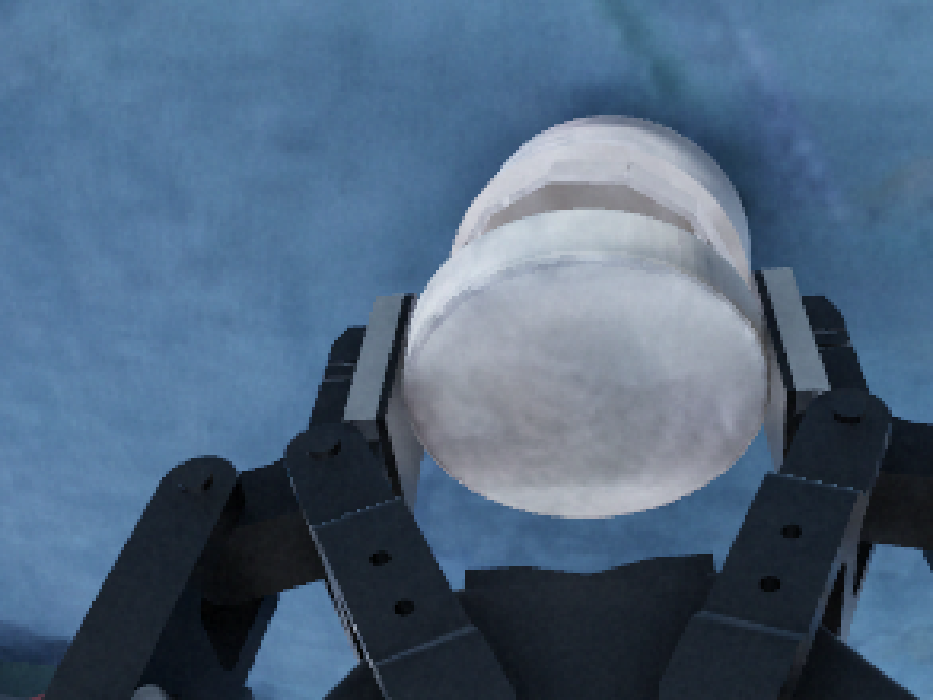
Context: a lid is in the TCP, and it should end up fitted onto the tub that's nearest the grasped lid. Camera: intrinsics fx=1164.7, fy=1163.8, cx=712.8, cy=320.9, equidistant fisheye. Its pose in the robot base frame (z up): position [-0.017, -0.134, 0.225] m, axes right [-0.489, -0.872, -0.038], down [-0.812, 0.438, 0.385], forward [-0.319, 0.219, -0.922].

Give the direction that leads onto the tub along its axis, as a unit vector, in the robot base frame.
[0.00, 0.00, -1.00]

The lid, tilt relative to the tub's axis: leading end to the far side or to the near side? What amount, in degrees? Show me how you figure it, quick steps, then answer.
Leading end at (586, 349)
10 mm back along its center line: (587, 392)
If it were straight, that would be at (577, 375)
The difference has a component of 14.2 px to the far side
At about 5.64 px/mm, that's 14.2 / 5.64 = 2.5 mm
Its back end leans asin(2.5 / 10) = 14° that way, so its leading end points to the near side
Final answer: 14 degrees to the near side

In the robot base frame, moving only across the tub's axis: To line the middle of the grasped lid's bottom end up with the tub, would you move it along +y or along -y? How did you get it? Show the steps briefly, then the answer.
Move right ≈ -1.5 mm, along [-0.76, -0.65, 0.00]
Move to the far side ≈ 0.2 mm, along [-0.65, 0.76, 0.00]
y: -1.5 × -0.65 + 0.2 × 0.76 = 1.1 mm
Final answer: +y

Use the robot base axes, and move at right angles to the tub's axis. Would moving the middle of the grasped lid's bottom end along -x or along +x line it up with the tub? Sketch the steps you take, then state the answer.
Move right ≈ -1.5 mm, along [-0.76, -0.65, 0.00]
Move to the far side ≈ 0.2 mm, along [-0.65, 0.76, 0.00]
x: -1.5 × -0.76 + 0.2 × -0.65 = 1.0 mm
Final answer: +x

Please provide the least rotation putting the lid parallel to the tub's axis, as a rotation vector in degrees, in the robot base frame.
[2, 20, 0]

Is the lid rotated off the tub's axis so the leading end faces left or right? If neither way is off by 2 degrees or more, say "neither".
left

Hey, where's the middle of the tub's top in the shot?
(590, 312)

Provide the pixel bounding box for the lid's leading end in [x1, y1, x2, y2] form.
[409, 206, 762, 467]

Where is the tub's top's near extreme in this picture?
(637, 178)

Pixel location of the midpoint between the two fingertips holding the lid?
(587, 333)

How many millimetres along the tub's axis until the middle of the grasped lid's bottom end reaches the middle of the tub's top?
15.2 mm

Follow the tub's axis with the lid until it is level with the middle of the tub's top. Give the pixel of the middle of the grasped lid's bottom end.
(598, 314)
